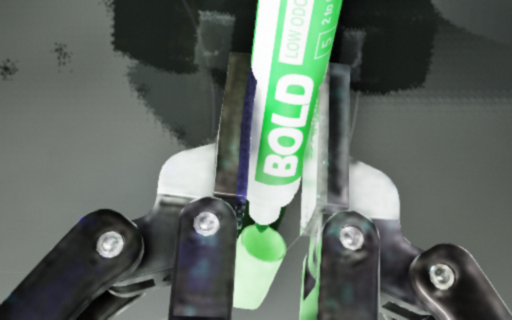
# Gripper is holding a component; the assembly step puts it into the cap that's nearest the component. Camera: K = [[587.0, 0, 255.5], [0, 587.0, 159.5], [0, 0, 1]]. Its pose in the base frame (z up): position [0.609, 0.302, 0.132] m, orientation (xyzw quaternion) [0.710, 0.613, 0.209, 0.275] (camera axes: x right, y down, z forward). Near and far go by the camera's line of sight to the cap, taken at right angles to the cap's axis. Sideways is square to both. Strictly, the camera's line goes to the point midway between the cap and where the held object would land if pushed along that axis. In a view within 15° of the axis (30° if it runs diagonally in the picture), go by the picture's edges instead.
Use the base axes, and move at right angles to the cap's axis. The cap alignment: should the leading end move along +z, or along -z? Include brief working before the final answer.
Move right ≈ 2.4 mm, along [0.45, 0.84, 0.32]
Move to the far side ≈ -1.1 mm, along [0.15, 0.28, -0.95]
z: 2.4 × 0.32 + -1.1 × -0.95 = 1.8 mm
Answer: +z
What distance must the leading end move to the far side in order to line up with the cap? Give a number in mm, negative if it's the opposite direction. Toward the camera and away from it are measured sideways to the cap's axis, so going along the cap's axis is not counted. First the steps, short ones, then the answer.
Leading end at (260, 230), cap at (263, 243)
Gap along the axis ≈ 3.1 mm
Pushed straight in, it lands at (257, 237)
Its miss has a component of 2.4 px to the far side
Scale that way ≈ 2.29 px/mm
Offset = 2.4 / 2.29 = 1.0 mm
Answer: -1.0
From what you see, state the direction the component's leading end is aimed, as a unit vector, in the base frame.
[0.96, -0.26, -0.06]
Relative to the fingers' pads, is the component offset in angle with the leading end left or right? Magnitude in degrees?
0°
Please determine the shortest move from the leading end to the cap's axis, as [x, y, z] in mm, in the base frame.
[0.9, 1.7, 1.8]
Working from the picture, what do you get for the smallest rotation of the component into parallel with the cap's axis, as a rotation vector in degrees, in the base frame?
[-2, -3, -13]
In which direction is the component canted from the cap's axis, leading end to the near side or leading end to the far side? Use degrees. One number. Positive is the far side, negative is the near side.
8
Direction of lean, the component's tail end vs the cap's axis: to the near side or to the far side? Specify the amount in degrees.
Near side, 8°
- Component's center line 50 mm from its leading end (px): (282, 105)
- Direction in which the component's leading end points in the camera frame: [-0.10, 0.71, 0.69]
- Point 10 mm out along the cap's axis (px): (274, 222)
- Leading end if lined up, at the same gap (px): (266, 236)
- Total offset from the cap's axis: 2.6 mm
